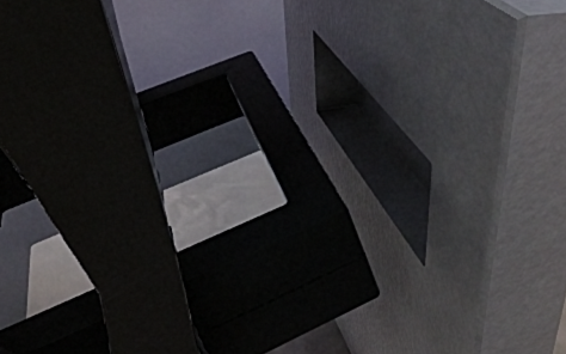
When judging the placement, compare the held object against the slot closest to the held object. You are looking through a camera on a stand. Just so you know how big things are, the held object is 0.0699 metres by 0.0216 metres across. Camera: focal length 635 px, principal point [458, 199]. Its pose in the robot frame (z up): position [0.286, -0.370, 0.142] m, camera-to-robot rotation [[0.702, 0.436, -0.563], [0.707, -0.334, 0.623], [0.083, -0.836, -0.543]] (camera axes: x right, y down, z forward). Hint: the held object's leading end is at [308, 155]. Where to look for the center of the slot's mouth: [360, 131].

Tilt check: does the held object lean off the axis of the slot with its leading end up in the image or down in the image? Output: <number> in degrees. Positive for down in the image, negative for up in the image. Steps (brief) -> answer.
Leading end at [308, 155]
50 mm back along its center line: [58, 261]
If it were straight, that would be at [23, 200]
The difference has a component of 69.1 px down in the image
At about 5.57 px/mm, that's 69.1 / 5.57 = 12.4 mm
Its tail end leans asin(12.4 / 50) = 14° that way, so its leading end points up in the image
Final answer: -14
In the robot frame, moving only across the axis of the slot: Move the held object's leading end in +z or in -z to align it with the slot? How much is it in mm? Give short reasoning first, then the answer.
Move down in the image ≈ -3.3 mm, along [0.47, -0.15, -0.87]
Move away from the camera ≈ 2.9 mm, along [-0.83, 0.27, -0.49]
z: -3.3 × -0.87 + 2.9 × -0.49 = 1.4 mm
Final answer: +z, 1.4 mm
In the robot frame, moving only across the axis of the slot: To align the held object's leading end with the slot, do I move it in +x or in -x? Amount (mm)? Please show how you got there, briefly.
Move down in the image ≈ -3.3 mm, along [0.47, -0.15, -0.87]
Move away from the camera ≈ 2.9 mm, along [-0.83, 0.27, -0.49]
x: -3.3 × 0.47 + 2.9 × -0.83 = -4.0 mm
Final answer: -x, 4.0 mm
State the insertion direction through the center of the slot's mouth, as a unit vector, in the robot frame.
[0.31, 0.95, 0.00]
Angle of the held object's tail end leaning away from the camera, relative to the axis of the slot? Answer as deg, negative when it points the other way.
8
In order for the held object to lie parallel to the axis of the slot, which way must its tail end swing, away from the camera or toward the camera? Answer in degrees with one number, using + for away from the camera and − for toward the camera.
-8
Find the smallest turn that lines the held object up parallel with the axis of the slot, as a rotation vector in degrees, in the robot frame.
[-16, 5, 0]
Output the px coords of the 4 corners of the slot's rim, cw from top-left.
[312, 29], [432, 163], [425, 268], [316, 111]
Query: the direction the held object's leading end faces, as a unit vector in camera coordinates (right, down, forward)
[0.88, -0.41, 0.24]
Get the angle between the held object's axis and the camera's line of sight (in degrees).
86°
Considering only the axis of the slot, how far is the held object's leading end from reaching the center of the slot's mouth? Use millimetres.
12.9 mm
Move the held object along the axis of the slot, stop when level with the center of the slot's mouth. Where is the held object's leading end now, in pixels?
[367, 146]
